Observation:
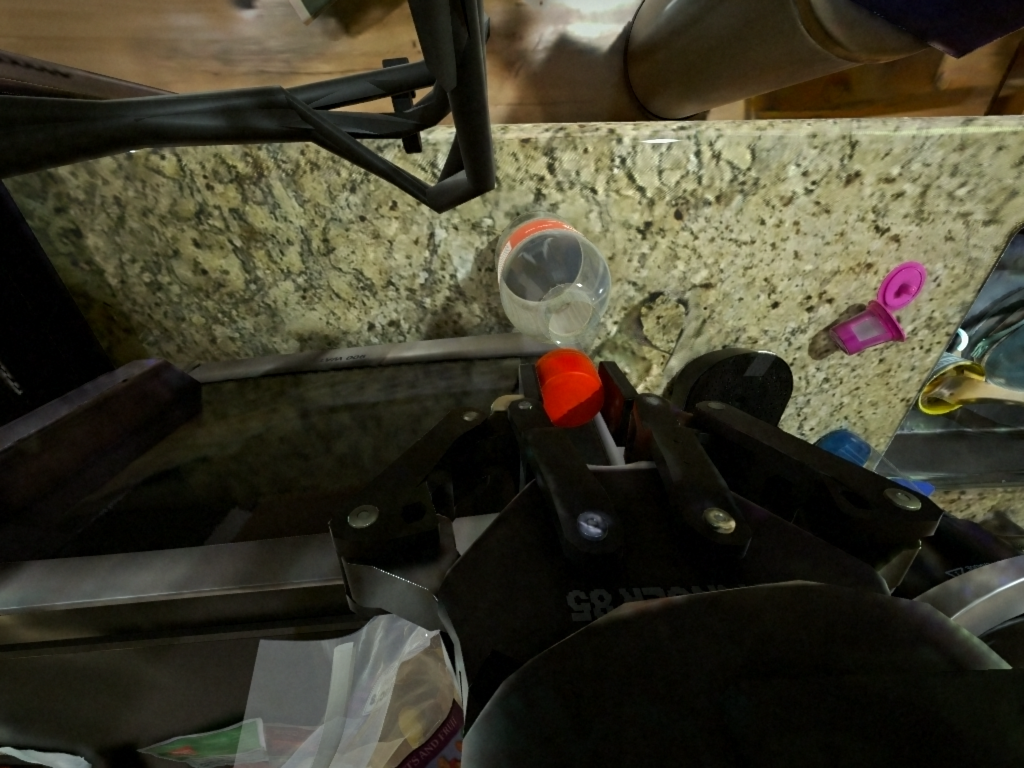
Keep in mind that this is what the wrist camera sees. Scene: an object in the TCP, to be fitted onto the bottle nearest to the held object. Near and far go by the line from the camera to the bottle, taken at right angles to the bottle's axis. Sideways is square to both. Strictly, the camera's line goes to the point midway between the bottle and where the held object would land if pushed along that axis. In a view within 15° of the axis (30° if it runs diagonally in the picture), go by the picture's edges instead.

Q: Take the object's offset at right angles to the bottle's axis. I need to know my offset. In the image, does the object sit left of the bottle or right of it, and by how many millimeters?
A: Left of it, 14.3 mm
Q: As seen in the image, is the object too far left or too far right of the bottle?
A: Too far left
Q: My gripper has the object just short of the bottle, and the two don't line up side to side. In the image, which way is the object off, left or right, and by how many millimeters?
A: Left, 14.3 mm
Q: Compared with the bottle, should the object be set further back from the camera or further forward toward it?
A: Further forward
